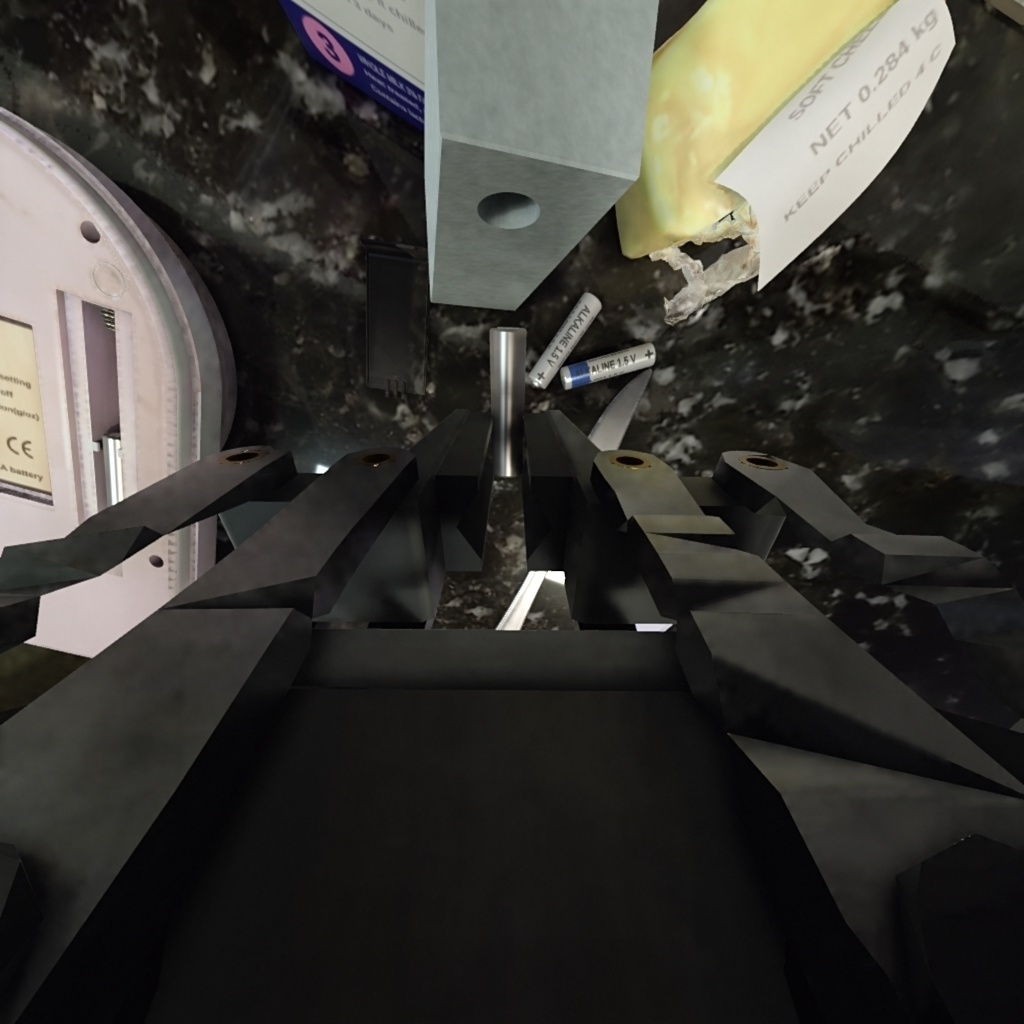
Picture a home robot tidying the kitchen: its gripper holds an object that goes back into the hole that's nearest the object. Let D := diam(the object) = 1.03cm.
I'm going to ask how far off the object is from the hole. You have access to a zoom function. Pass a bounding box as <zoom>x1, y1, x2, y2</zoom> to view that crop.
<zoom>410, 50, 810, 450</zoom>
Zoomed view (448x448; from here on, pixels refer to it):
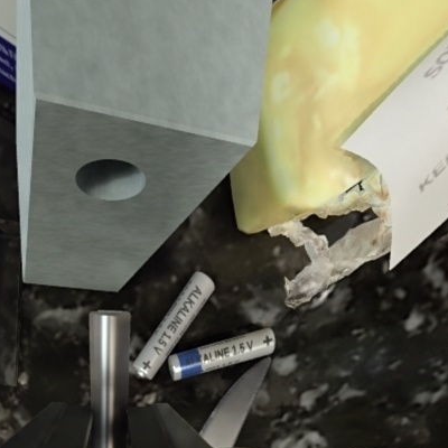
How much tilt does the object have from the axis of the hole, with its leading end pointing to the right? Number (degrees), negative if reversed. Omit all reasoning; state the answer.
-1
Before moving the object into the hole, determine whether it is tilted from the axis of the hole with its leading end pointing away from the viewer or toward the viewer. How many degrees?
12° toward
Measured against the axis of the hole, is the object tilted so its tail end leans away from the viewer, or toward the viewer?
away
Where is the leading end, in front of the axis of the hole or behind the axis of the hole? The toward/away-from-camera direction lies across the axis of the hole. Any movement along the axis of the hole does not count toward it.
behind
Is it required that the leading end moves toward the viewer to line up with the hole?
yes
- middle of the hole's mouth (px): (110, 181)
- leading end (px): (109, 310)
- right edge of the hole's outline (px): (145, 182)
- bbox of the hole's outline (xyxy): [75, 159, 145, 200]
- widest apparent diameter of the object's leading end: 42 px
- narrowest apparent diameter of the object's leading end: 0 px
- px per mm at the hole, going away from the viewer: 2.7
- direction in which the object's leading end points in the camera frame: [0.01, -0.86, -0.50]
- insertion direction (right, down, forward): [0.02, -0.95, -0.30]
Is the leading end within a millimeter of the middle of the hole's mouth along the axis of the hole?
no
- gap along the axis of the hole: 23 mm
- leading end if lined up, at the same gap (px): (108, 303)
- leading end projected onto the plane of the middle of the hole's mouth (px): (111, 198)
